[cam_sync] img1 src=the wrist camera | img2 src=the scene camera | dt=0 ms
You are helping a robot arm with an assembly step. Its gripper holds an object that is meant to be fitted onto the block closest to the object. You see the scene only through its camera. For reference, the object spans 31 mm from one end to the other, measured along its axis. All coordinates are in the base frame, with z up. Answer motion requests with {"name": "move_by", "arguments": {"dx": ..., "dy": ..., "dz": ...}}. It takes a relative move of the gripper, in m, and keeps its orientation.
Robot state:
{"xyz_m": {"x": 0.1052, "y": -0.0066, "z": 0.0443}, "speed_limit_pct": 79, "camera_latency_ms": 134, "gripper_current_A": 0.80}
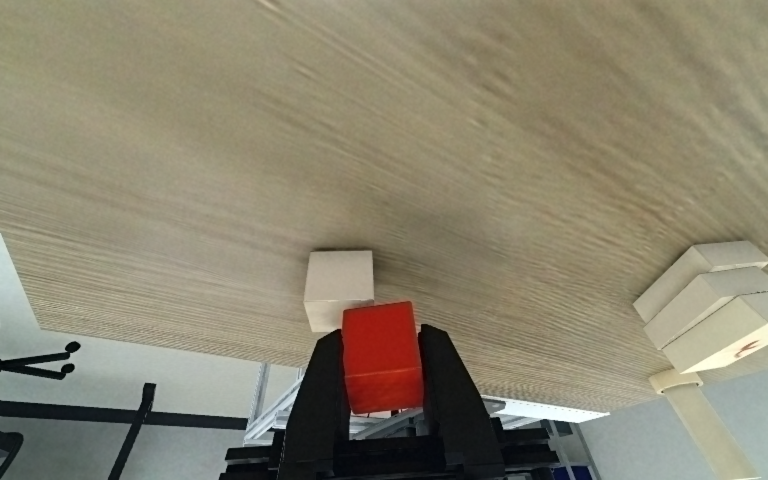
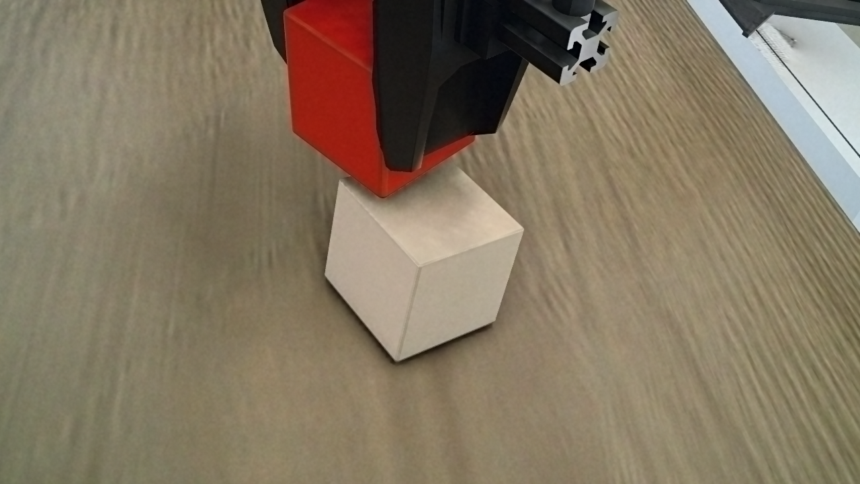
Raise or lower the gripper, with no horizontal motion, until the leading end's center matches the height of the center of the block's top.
{"name": "move_by", "arguments": {"dx": 0.0000, "dy": 0.0000, "dz": -0.0053}}

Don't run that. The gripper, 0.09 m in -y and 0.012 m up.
{"name": "move_by", "arguments": {"dx": 0.0000, "dy": -0.0900, "dz": 0.0120}}
